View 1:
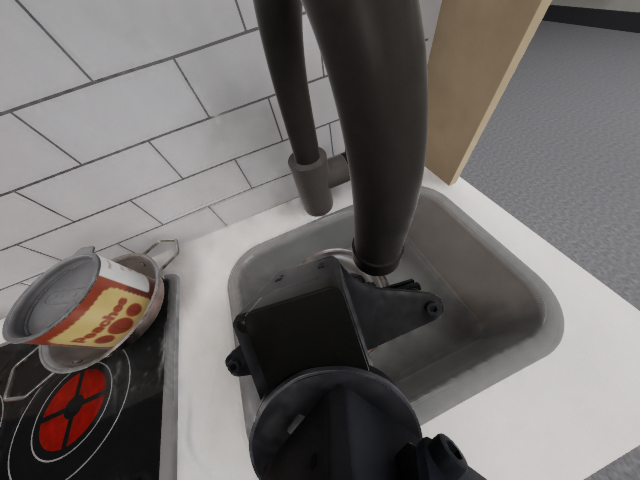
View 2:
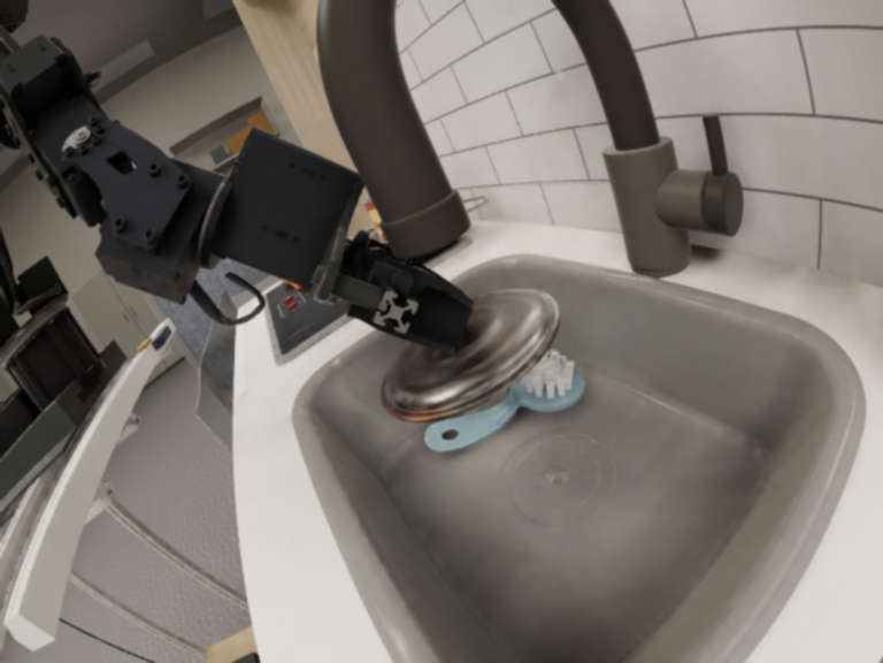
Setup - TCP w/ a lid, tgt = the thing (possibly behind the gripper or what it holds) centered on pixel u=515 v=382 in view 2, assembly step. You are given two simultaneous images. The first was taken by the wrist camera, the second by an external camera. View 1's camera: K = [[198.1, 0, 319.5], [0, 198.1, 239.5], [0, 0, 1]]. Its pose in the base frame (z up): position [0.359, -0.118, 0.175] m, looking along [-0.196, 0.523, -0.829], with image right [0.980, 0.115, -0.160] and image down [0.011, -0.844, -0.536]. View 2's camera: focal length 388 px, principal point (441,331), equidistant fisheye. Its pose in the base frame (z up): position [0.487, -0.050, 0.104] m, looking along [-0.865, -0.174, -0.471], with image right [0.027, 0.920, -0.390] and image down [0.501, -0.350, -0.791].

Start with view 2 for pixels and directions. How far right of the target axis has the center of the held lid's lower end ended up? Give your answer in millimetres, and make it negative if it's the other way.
-13.7
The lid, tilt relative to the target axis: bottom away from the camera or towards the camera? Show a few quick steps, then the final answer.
If it were straight, the lid would be seen about 58° from end-on
It's seen about 64° from end-on
Its tail end leans 64 - 58 = 6° away from the camera, so its bottom points towards the camera
Final answer: towards
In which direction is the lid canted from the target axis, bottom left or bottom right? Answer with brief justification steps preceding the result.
Bottom at (466,348)
10 mm back along its center line: (455,331)
If it were straight, that would be at (458,330)
The difference has a component of 2.4 px left
At about 2.26 px/mm, that's 2.4 / 2.26 = 1.1 mm
Its tail end leans asin(1.1 / 10) = 6° that way, so its bottom points right
Final answer: right
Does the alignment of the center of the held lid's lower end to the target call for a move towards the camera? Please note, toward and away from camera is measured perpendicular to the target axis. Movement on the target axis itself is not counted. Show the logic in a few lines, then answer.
View 2: bottom at (466,348), target at (515,382)
View 1: bottom at (334,299), target at (367,284)
Let g be the gap along the axis, d the offset away from view 2's camera, and s the offset to the right in view 2
s ≈ -13.7 mm
In view 2 it looks 22.3 mm out along the axis: 0.77 g + 0.63 d + 0.04 s = 22.3
In view 1 it looks -24.7 mm across the axis (right is positive): -0.98 d - 0.22 s = -24.7
Solving: g = 6.5 mm, d = 28.3 mm
Final answer: yes
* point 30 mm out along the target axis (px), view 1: (368,269)
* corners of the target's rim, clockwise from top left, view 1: (233,261), (417,181), (570,318), (270,479)
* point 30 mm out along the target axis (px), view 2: (491,321)
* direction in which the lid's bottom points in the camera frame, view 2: [0.49, 0.78, 0.38]
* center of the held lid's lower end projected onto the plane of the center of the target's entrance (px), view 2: (471,358)
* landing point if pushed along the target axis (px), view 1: (335,301)
